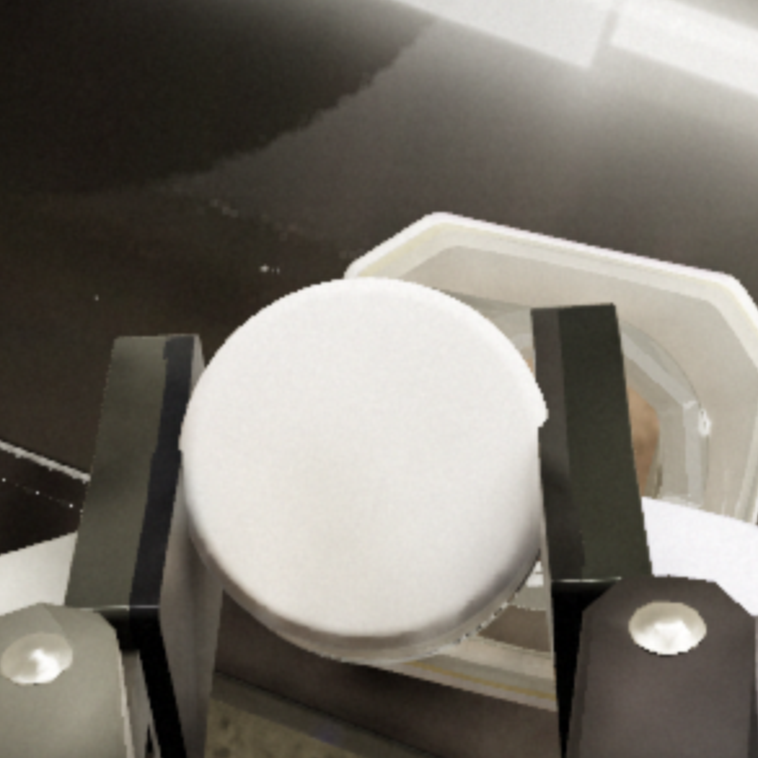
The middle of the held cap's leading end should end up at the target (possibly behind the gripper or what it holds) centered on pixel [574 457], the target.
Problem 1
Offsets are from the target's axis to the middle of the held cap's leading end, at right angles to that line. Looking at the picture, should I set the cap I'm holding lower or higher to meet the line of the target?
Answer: higher
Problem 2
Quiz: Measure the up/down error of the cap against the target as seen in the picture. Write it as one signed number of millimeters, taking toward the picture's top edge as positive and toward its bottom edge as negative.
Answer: -3.0 mm
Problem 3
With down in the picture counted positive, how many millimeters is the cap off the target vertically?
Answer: 3.0 mm
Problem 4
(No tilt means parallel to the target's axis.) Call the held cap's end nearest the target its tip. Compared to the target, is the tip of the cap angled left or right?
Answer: Right.
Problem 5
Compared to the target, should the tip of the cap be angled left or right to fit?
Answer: Left.
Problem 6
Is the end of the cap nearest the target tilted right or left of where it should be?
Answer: right
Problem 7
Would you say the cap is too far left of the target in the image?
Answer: Yes
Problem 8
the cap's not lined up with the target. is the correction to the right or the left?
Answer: to the right
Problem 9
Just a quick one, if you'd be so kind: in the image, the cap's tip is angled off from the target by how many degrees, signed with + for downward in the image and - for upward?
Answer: +5°
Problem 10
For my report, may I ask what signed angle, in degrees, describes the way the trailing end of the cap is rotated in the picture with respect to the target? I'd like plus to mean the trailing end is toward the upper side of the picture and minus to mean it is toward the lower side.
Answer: +5°
